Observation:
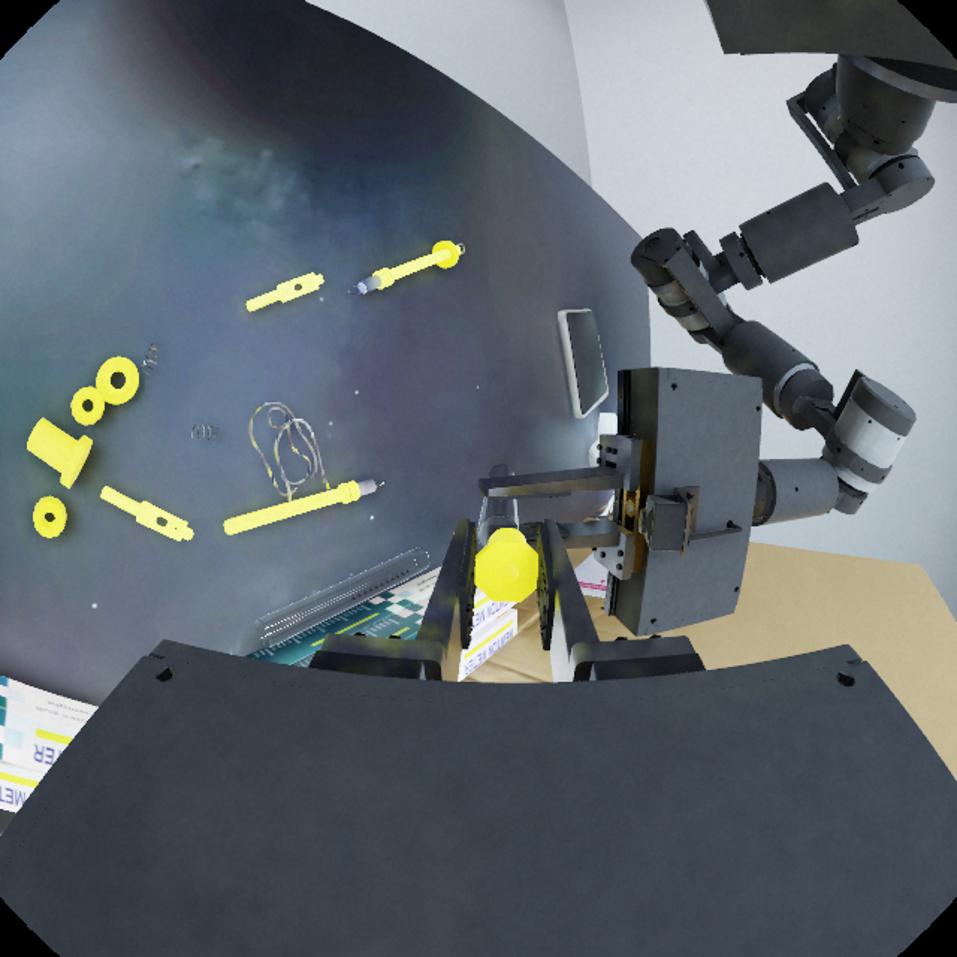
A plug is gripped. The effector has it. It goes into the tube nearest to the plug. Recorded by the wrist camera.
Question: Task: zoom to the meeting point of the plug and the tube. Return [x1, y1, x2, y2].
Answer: [450, 490, 600, 640]
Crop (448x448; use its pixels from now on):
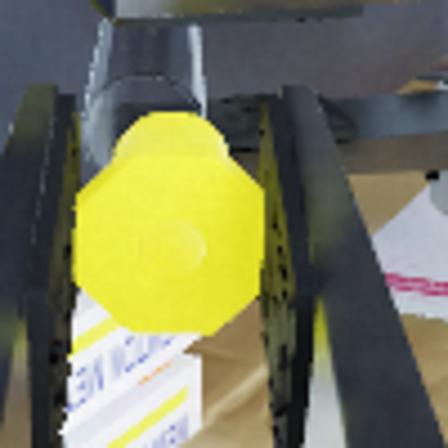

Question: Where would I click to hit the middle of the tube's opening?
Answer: (143, 132)

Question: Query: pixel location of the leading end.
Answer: (171, 165)

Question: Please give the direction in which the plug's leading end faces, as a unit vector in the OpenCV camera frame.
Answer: [0.06, -0.20, 0.98]

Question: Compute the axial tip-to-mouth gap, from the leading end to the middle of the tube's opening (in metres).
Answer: 0.015 m

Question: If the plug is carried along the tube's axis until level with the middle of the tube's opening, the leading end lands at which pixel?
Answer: (171, 132)

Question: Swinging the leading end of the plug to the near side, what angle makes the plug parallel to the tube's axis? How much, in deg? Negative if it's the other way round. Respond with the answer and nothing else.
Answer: -0.8

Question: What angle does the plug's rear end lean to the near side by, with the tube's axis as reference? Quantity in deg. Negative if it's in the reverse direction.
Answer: -0.8
